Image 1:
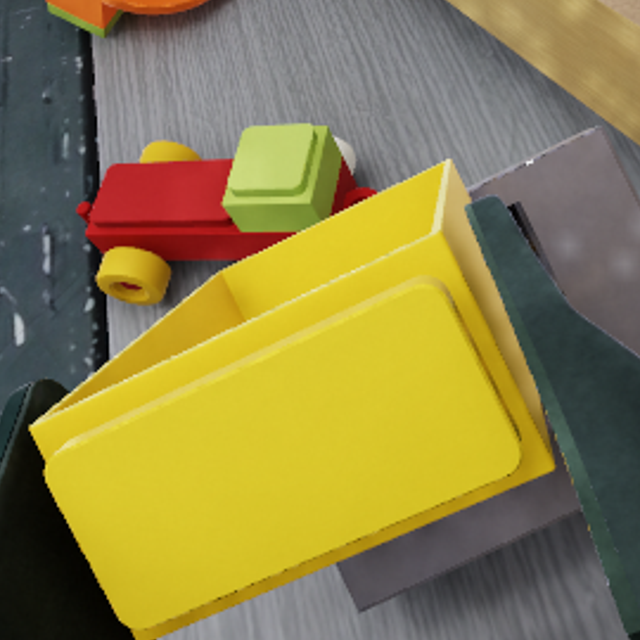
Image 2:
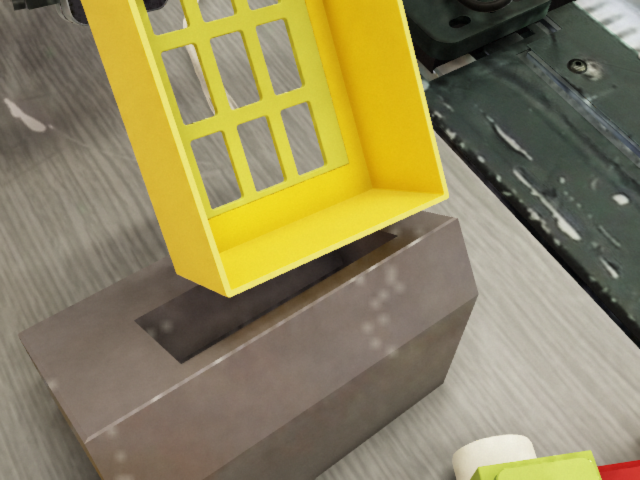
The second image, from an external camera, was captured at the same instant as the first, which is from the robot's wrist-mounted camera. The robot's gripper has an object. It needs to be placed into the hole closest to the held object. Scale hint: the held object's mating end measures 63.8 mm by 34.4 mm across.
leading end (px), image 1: [362, 281]
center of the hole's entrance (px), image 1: [431, 329]
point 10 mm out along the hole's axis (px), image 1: [432, 336]
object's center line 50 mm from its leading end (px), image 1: [332, 342]
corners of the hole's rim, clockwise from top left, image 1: [278, 318], [519, 201], [588, 340], [344, 455]
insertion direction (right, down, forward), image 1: [0.07, 0.01, 1.00]
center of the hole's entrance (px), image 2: [264, 278]
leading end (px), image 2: [312, 237]
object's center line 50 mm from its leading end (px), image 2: [253, 38]
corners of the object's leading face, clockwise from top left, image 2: [174, 276], [374, 191], [451, 197], [227, 299]
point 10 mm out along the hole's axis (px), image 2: [251, 246]
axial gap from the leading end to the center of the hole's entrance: 12.0 mm
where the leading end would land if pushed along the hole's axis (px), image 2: [327, 278]
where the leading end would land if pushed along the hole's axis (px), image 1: [365, 275]

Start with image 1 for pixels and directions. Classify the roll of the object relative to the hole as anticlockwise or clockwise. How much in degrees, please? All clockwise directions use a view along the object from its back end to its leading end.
0 deg

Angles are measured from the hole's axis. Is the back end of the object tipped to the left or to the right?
left

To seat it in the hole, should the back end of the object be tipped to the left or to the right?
right

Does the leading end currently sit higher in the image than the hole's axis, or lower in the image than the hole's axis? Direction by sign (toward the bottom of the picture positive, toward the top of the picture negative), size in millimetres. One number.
-13.3

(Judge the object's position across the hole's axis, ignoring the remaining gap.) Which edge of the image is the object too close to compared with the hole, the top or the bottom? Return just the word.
top

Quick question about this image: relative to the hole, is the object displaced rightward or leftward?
It's displaced leftward.

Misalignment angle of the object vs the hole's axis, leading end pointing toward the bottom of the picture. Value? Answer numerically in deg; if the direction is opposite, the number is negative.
-6
